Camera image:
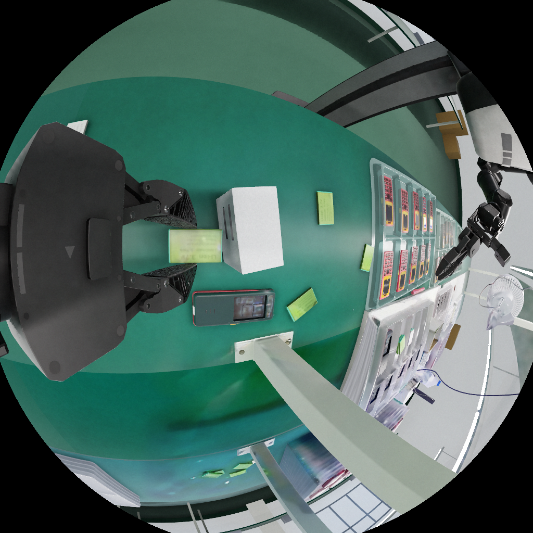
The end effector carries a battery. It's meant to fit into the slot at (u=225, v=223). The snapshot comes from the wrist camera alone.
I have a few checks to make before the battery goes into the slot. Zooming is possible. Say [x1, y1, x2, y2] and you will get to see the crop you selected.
[150, 190, 290, 330]
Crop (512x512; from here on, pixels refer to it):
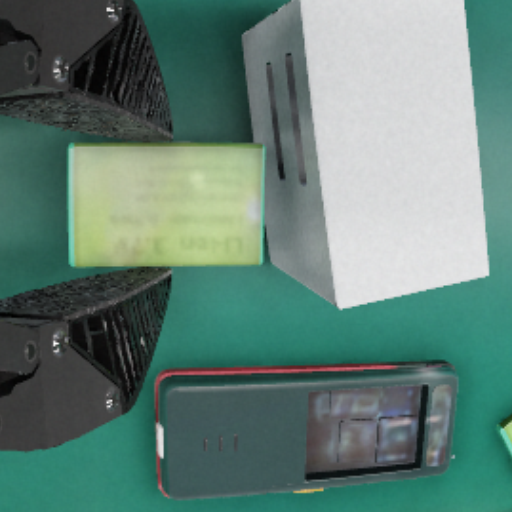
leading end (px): (263, 204)
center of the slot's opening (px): (275, 121)
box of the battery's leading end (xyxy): [261, 143, 266, 266]
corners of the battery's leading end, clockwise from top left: (264, 143), (266, 143), (263, 266), (261, 262)
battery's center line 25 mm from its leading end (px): (176, 204)
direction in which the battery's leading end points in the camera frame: [0.95, -0.01, 0.32]
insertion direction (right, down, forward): [0.89, -0.20, 0.40]
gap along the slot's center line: 1.00 cm
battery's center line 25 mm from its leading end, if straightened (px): (177, 219)
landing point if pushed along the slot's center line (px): (296, 198)
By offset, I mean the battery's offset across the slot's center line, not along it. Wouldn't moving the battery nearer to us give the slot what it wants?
No
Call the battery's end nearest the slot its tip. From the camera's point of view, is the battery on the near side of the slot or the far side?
The near side.
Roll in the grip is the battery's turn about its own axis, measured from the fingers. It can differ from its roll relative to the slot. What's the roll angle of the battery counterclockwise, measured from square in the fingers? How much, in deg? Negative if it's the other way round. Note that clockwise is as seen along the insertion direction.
-5
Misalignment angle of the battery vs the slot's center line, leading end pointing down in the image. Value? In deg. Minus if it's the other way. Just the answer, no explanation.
+10
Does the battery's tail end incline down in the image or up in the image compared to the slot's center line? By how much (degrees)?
10° up
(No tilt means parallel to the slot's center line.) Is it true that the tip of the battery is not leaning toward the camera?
No
